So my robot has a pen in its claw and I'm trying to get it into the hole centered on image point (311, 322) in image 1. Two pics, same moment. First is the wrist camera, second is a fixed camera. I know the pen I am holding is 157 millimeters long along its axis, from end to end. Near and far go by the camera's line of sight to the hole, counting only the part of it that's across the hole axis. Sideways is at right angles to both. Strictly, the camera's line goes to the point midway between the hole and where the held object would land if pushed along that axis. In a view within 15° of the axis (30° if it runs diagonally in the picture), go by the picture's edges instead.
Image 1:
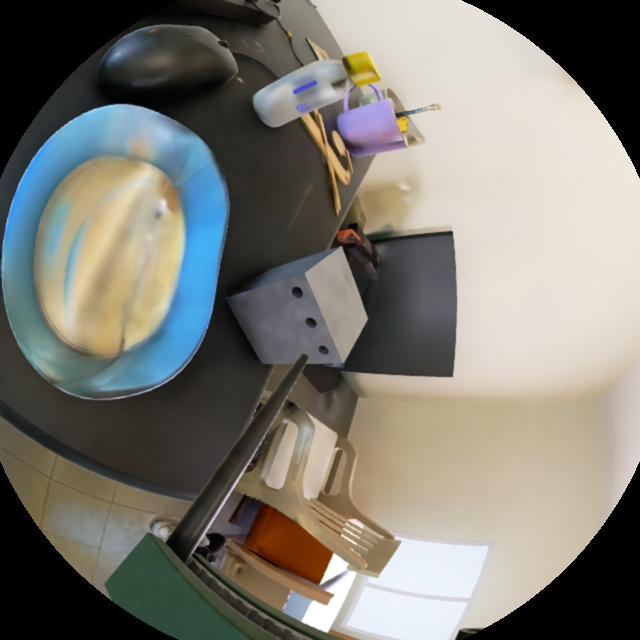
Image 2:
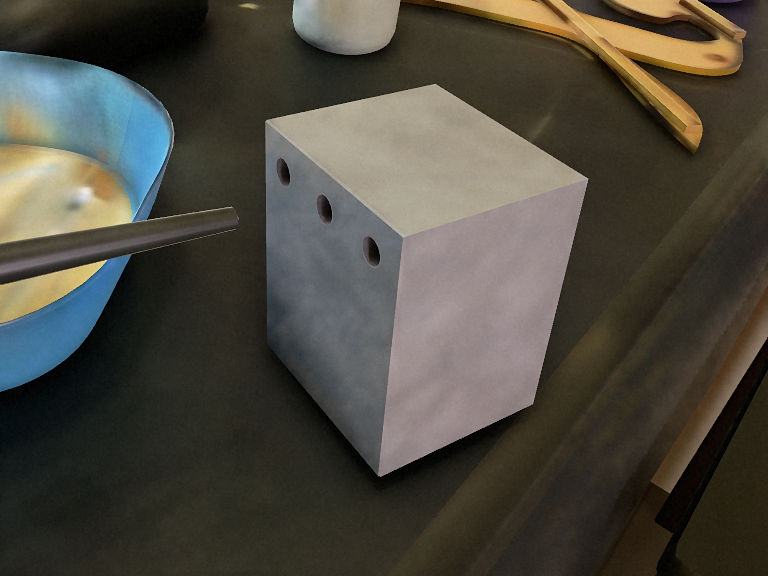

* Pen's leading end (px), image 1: [305, 355]
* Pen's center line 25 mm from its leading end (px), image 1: [276, 400]
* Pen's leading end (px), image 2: [238, 217]
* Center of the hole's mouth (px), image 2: [324, 209]
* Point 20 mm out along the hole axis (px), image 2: [230, 235]
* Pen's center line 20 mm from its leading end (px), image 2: [126, 239]
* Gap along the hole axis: 20 mm
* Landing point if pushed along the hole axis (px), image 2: [337, 190]
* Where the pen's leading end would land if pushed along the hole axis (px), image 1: [325, 329]
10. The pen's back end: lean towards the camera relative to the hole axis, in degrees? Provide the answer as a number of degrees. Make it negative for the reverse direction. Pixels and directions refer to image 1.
3.7
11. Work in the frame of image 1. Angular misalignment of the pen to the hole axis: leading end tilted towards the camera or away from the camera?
Away
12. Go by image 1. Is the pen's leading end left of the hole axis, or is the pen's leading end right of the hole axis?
Right
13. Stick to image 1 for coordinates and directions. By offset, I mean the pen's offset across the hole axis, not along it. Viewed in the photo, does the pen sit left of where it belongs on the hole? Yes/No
No
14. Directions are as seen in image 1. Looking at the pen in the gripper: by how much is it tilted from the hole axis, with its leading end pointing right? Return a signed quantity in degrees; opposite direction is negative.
-3.3
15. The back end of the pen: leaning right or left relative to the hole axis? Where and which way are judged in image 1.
Right
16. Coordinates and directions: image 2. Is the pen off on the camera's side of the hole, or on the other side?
the camera's side
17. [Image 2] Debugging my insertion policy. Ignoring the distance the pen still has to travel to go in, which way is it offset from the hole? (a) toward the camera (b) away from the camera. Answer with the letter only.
a
